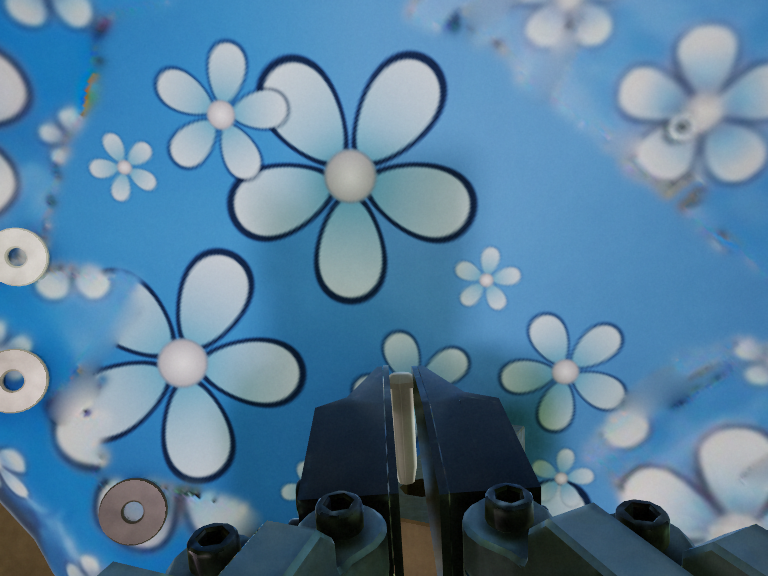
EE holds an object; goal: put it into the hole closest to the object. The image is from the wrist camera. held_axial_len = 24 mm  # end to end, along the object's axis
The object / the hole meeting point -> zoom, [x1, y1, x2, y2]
[340, 340, 540, 540]
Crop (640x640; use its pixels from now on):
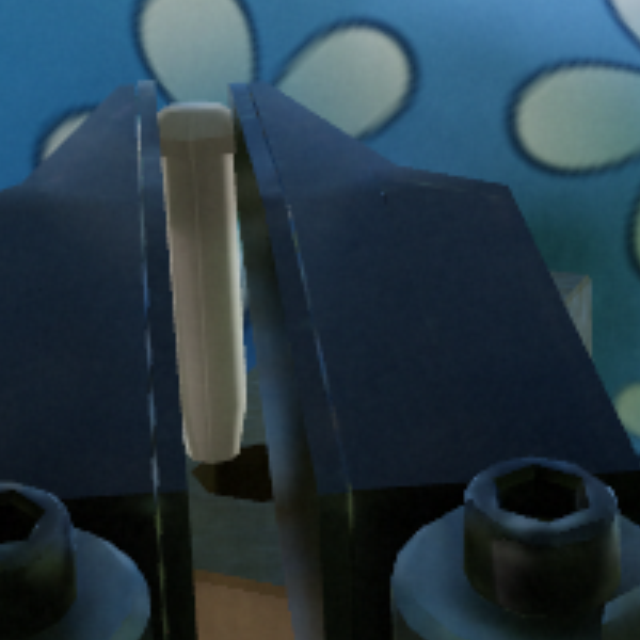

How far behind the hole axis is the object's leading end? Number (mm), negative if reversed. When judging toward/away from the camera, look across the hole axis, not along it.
-3

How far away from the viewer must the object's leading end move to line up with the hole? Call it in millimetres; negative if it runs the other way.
3

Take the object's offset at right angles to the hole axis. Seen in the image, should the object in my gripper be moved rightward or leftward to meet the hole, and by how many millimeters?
Rightward, 3 mm

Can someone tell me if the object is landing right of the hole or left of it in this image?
It's landing left of it.

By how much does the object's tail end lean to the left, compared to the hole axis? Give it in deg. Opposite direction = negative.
1
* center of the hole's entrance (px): (263, 471)
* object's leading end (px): (213, 453)
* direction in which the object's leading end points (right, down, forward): [0.06, 1.00, 0.07]
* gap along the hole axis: 3 mm
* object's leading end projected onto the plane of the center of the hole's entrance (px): (214, 491)
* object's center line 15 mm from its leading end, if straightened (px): (204, 235)
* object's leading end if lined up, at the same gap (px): (261, 434)
